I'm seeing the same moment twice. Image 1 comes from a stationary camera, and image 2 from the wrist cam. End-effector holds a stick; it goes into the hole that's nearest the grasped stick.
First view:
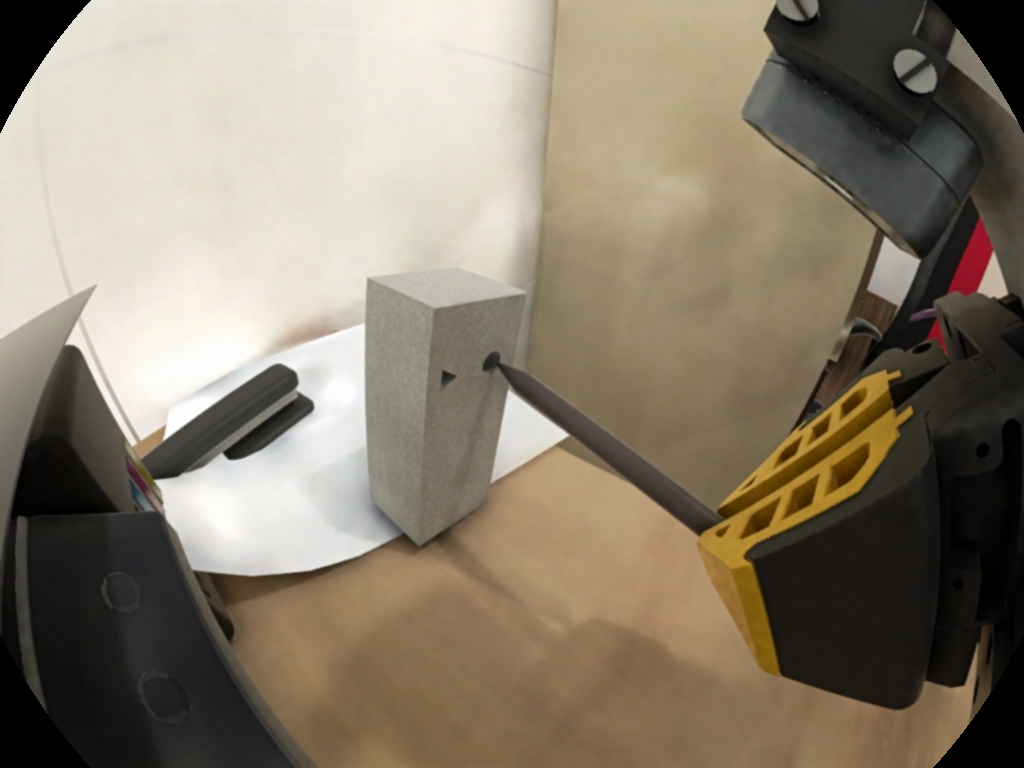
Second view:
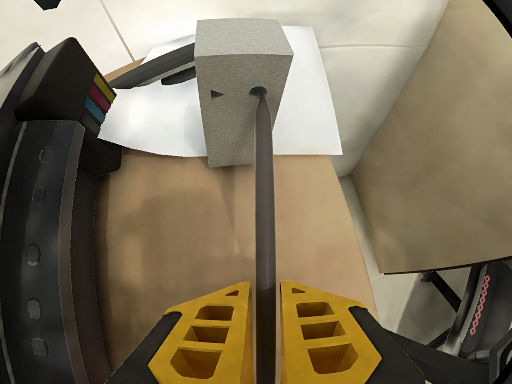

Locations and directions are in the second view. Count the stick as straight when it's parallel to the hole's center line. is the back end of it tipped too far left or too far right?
left
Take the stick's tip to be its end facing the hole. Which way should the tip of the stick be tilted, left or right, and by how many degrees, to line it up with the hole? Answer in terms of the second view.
Left, 8.3 degrees
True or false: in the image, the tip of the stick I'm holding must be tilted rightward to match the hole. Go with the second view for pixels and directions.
False
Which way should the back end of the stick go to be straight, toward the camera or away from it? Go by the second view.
Toward the camera, by 2.8°.
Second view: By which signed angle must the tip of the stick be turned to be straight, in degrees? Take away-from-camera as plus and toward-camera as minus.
+2.8°
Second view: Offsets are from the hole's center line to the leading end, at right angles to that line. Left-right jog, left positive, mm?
2.3 mm
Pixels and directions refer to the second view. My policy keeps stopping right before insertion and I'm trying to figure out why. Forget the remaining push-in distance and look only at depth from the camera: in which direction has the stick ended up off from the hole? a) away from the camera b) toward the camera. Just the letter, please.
a
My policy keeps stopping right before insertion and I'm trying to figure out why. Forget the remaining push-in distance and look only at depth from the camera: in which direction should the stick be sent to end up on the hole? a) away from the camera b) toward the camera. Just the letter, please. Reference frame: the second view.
b
